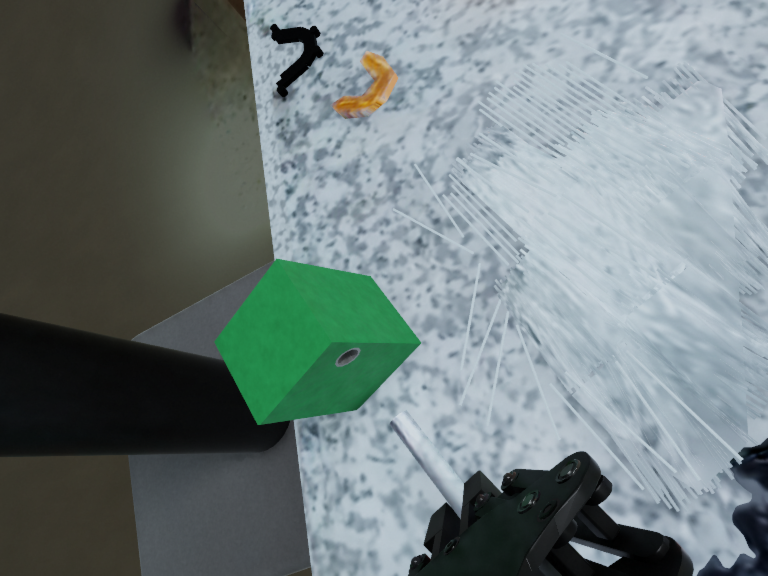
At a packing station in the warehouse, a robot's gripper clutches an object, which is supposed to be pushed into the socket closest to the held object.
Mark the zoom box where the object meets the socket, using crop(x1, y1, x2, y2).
crop(250, 310, 470, 530)
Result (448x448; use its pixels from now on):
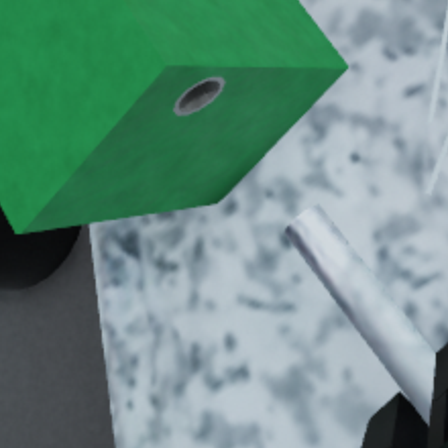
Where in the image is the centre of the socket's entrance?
(199, 96)
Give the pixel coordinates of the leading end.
(302, 219)
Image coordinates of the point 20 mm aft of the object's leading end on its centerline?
(375, 315)
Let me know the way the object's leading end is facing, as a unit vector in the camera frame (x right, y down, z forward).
[-0.59, -0.68, 0.43]
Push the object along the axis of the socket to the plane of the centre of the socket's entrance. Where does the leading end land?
(210, 83)
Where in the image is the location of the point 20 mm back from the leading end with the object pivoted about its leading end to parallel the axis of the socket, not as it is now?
(370, 319)
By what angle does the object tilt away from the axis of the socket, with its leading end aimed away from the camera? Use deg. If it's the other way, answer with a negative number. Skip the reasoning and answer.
-2
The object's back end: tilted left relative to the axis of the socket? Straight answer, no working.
No
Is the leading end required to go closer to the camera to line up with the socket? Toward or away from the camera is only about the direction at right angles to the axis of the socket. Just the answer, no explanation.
No
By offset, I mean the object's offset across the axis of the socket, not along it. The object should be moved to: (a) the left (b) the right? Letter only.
a
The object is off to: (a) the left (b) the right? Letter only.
b
